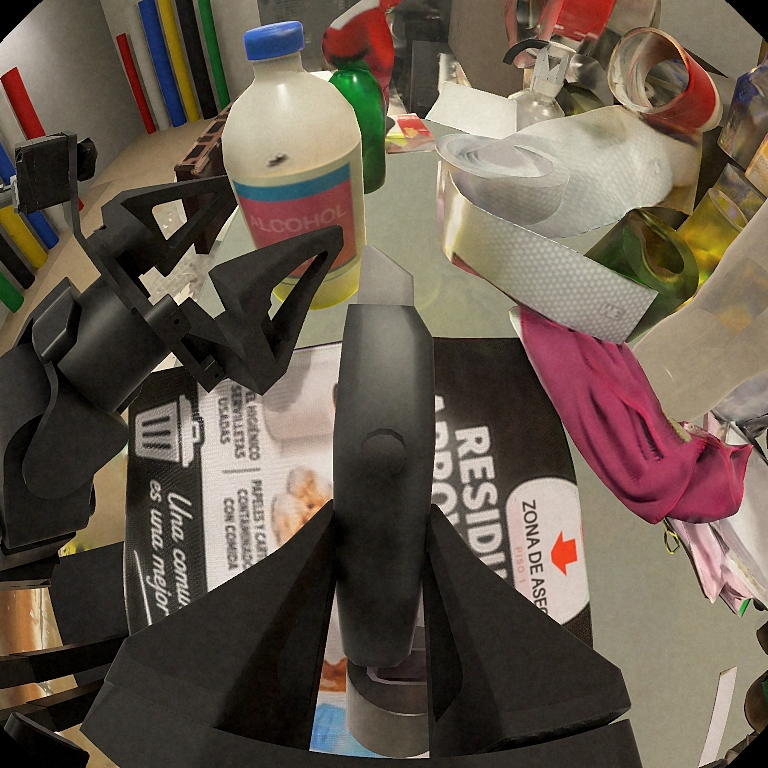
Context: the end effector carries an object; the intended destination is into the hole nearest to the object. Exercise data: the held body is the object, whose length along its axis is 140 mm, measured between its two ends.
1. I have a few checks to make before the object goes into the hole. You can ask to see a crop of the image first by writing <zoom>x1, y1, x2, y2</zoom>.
<zoom>200, 410, 500, 710</zoom>
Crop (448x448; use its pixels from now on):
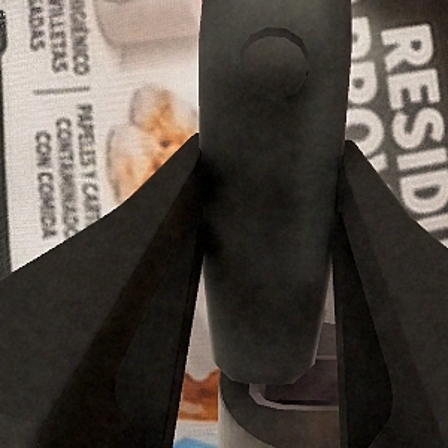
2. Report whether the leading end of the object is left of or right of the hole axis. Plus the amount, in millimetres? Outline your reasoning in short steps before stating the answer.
Leading end at (262, 370), hole at (312, 381)
Gap along the axis ≈ 0.4 mm
Pushed straight in, it lands at (262, 370)
Its miss has a component of 50.6 px left
Scale that way ≈ 3.99 px/mm
Offset = 50.6 / 3.99 = 12.7 mm
Final answer: Left, 12.7 mm
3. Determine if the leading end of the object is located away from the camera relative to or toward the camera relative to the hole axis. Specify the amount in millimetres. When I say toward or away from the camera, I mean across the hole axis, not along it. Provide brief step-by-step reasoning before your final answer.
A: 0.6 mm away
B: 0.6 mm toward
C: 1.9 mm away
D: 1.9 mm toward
Leading end at (262, 370), hole at (312, 381)
Gap along the axis ≈ 0.4 mm
Pushed straight in, it lands at (262, 370)
Its miss has a component of 5.4 px away from the camera
Scale that way ≈ 2.87 px/mm
Offset = 5.4 / 2.87 = 1.9 mm
Final answer: C
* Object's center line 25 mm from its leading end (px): (265, 306)
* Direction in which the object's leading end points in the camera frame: [-0.04, 0.99, 0.13]
